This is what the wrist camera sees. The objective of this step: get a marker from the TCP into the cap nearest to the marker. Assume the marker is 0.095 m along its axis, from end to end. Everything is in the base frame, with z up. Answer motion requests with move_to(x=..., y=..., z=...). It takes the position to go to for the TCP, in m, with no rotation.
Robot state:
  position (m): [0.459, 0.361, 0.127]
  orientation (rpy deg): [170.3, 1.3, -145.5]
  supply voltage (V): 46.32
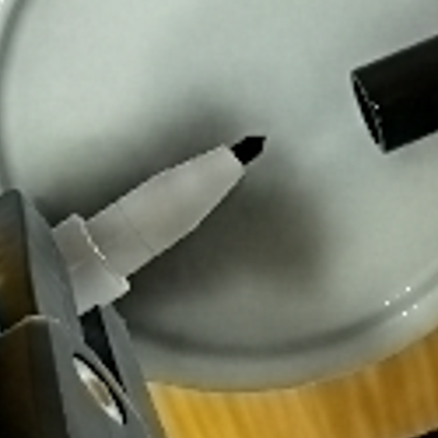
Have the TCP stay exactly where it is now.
move_to(x=0.459, y=0.361, z=0.127)
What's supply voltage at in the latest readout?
46.32 V
